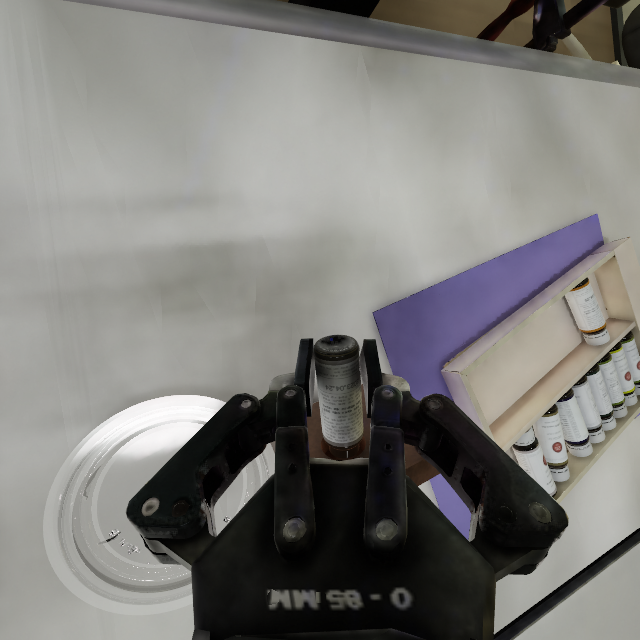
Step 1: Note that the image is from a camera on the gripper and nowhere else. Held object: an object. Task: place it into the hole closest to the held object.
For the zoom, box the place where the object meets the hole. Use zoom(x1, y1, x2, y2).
zoom(250, 310, 450, 510)
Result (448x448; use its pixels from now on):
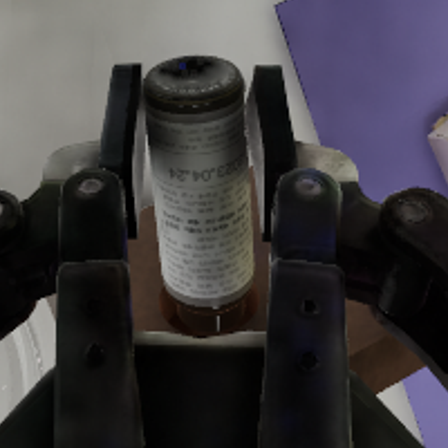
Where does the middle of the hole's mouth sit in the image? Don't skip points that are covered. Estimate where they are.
[208, 298]
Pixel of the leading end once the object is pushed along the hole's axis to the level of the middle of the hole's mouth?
[212, 317]
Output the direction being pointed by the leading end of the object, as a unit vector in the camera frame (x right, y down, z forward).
[0.09, 0.92, 0.38]
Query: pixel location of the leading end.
[211, 306]
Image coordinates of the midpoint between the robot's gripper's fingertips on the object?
[193, 94]
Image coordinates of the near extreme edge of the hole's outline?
[212, 336]
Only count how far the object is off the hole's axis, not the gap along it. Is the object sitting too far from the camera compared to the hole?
No
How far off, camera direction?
7.6 mm too close to the camera.
